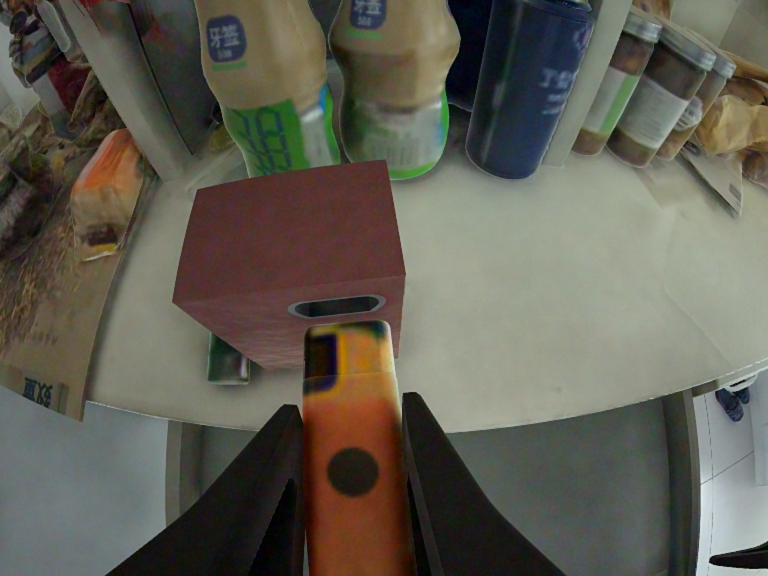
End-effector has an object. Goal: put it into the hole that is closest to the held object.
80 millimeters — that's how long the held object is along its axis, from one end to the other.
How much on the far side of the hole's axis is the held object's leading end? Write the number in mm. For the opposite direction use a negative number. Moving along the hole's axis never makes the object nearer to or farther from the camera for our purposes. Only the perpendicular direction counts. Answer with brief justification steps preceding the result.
Leading end at (346, 329), hole at (336, 307)
Gap along the axis ≈ 7.4 mm
Pushed straight in, it lands at (345, 303)
Its miss has a component of 3.5 px closer to the camera
Scale that way ≈ 1.48 px/mm
Offset = 3.5 / 1.48 = 2.4 mm
Answer: -2.4

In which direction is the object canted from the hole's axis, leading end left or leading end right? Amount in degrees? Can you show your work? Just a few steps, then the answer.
Leading end at (346, 329)
50 mm back along its center line: (360, 532)
If it were straight, that would be at (367, 525)
The difference has a component of 7.8 px left
At about 4.51 px/mm, that's 7.8 / 4.51 = 1.7 mm
Its back end leans asin(1.7 / 50) = 2° that way, so its leading end points right
Answer: Right, 2 degrees

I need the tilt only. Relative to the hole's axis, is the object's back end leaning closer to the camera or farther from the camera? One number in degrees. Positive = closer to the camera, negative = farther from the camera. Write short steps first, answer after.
If it were straight, the object would be seen about 70° from end-on
It's seen about 61° from end-on
Its back end leans 70 - 61 = 9° closer to the camera, so its leading end points farther from the camera
Answer: +9
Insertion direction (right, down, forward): [-0.11, -0.89, 0.44]
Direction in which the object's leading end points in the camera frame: [-0.09, -0.81, 0.58]
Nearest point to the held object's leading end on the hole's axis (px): (338, 332)
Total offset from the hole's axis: 3.3 mm
